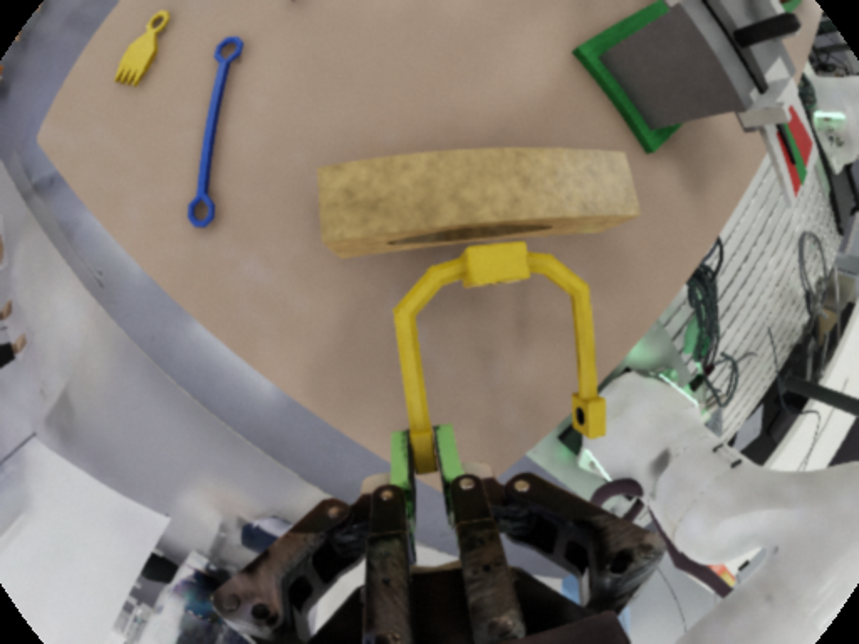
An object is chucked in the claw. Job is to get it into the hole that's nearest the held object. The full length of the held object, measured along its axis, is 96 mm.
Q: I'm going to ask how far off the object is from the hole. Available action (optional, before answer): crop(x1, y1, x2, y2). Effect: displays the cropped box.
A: crop(260, 90, 640, 470)
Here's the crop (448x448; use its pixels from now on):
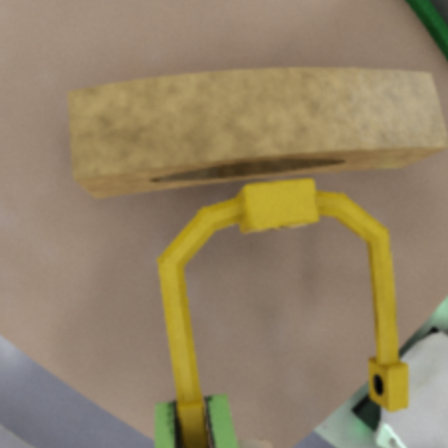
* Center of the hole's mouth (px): x=251, y=169
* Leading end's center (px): x=272, y=186
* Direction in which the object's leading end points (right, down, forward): [-0.13, -0.99, -0.04]
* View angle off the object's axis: 82 degrees
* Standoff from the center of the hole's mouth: 10 mm
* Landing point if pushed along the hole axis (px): x=268, y=160
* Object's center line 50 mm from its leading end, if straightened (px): x=289, y=316

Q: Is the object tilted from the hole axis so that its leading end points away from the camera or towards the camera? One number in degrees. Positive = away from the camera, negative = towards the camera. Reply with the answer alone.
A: -1

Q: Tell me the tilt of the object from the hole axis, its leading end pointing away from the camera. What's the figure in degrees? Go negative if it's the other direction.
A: -1

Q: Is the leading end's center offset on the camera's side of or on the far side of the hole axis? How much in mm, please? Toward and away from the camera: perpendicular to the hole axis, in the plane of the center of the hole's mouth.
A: Unclear from this view: probably between 26 mm to the camera's side and 9 mm to the camera's side. I'd look again from closer, or from another side.
